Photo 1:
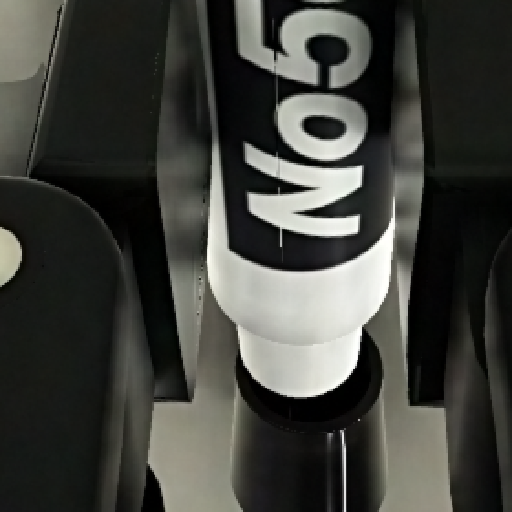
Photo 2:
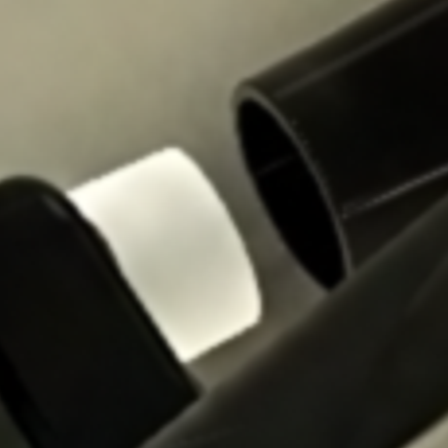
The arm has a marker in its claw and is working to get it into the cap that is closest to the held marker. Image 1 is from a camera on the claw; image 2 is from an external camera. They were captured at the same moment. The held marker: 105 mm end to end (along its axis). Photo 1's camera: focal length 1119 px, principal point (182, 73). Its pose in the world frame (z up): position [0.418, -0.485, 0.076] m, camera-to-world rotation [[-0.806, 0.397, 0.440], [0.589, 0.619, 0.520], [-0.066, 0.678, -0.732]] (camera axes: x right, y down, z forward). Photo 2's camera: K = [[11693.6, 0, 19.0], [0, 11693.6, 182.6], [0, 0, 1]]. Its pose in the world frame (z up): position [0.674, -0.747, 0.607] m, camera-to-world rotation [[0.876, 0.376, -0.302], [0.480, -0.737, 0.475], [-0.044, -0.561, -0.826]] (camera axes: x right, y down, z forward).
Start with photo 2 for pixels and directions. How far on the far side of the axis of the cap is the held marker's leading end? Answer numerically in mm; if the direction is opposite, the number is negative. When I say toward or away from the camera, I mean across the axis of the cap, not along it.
-2
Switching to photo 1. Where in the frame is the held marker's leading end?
(299, 344)
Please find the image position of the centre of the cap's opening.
(308, 365)
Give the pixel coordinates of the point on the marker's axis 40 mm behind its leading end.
(296, 49)
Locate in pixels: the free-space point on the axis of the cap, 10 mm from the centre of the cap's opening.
(308, 310)
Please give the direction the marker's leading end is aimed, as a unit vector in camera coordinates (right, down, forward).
[0.08, 0.73, 0.68]
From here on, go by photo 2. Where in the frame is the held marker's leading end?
(211, 236)
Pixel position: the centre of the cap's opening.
(291, 195)
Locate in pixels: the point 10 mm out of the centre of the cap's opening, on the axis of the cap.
(151, 264)
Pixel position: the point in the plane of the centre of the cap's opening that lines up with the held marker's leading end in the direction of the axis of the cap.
(299, 193)
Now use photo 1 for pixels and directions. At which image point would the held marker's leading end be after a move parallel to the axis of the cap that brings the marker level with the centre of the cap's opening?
(299, 378)
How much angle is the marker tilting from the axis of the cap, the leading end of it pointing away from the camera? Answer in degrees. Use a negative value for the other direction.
0
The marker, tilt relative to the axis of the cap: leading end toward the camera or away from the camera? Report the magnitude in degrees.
0 degrees
